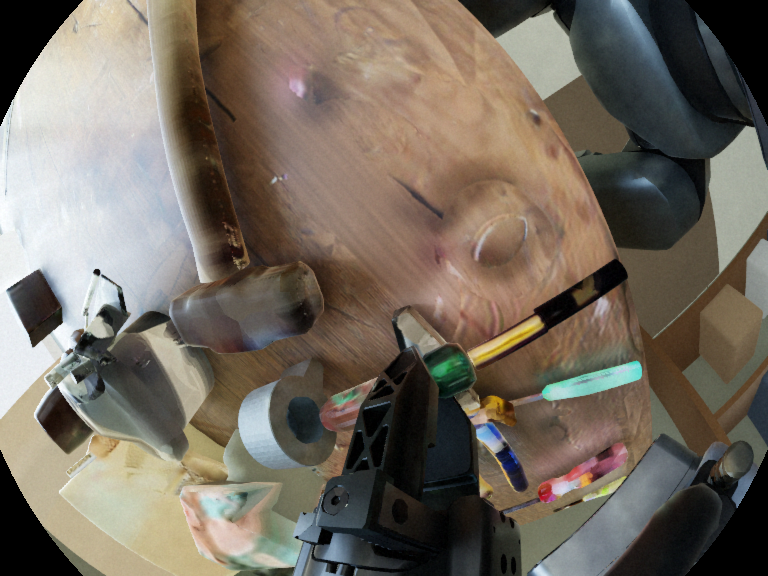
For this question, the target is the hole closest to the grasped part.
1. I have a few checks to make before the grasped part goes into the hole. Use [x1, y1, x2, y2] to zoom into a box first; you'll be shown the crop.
[270, 360, 380, 470]
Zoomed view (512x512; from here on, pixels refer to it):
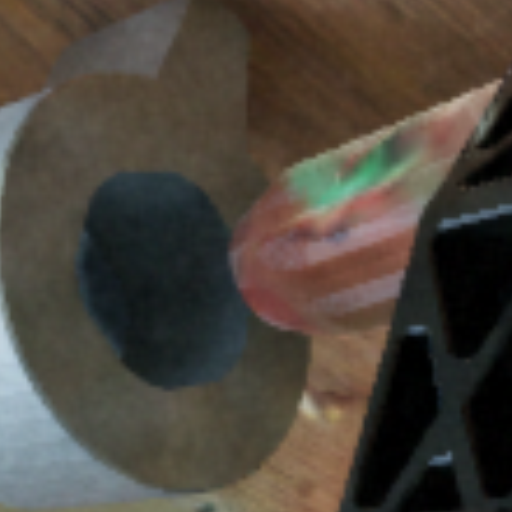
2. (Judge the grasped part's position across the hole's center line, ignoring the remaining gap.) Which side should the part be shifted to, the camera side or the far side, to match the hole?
The camera side, 13.0 mm.
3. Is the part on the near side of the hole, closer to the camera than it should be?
No
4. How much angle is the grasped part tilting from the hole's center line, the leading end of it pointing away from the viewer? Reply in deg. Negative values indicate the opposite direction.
-2
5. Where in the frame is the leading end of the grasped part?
(270, 272)
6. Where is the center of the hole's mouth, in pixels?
(169, 277)
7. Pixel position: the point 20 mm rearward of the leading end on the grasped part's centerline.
(402, 224)
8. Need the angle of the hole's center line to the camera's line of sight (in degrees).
47°
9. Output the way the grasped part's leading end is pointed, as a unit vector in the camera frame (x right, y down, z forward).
[-0.83, 0.48, 0.27]
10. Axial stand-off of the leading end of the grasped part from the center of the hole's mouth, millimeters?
4.2 mm
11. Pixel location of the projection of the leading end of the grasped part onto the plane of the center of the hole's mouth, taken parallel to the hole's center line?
(245, 279)
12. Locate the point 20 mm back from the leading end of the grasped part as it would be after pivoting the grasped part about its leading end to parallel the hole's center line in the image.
(402, 233)
